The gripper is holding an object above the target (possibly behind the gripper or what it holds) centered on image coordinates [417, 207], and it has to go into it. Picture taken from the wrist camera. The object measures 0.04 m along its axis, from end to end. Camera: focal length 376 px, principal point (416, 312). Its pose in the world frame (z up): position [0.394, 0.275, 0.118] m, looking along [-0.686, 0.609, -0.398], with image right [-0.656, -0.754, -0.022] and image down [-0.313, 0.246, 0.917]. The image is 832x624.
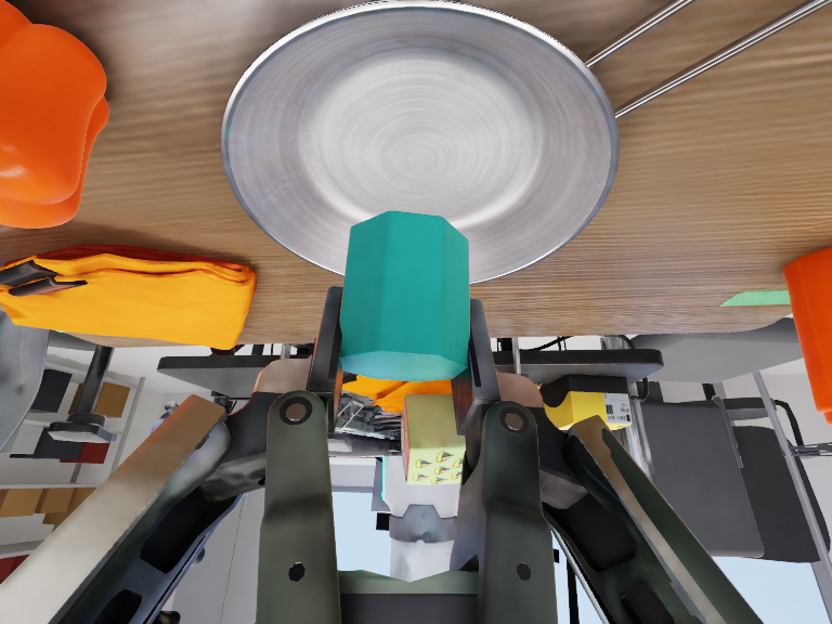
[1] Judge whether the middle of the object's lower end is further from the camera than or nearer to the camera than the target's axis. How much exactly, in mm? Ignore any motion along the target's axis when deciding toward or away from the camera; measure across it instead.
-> nearer, 11.7 mm

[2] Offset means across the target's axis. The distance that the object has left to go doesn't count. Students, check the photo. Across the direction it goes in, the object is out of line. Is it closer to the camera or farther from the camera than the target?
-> Closer

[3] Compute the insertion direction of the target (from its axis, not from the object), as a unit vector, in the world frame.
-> [0.00, 0.00, -1.00]

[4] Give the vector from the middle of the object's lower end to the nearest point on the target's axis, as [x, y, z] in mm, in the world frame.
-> [-10.6, 5.8, 0.0]

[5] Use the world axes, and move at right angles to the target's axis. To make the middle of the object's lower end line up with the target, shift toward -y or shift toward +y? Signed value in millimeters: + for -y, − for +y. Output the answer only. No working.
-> -5.8

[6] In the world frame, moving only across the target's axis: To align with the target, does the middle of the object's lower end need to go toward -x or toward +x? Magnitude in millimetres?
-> -x, 10.6 mm

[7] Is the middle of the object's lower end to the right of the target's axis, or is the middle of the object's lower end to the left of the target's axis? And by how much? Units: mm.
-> left, 2.9 mm

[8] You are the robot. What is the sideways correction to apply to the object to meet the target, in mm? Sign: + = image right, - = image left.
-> +2.9 mm

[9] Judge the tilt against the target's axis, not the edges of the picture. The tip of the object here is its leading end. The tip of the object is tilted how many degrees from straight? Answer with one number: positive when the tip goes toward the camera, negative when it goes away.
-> +3°

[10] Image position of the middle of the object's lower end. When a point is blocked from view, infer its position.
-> (408, 246)

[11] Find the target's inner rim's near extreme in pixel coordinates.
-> (426, 13)

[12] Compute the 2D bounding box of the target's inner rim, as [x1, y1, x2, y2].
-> [229, 14, 607, 286]

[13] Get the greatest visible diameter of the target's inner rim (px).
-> 379 px

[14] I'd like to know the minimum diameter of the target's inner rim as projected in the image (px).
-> 271 px

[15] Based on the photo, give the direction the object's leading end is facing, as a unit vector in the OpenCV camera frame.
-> [0.04, -0.94, 0.35]

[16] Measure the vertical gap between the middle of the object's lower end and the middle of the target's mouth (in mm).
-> 25.6 mm

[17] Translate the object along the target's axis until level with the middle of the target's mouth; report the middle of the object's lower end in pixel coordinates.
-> (410, 185)

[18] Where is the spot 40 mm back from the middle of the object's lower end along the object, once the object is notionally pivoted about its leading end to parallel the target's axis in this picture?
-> (403, 366)

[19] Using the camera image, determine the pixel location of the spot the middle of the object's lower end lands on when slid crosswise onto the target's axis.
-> (416, 265)
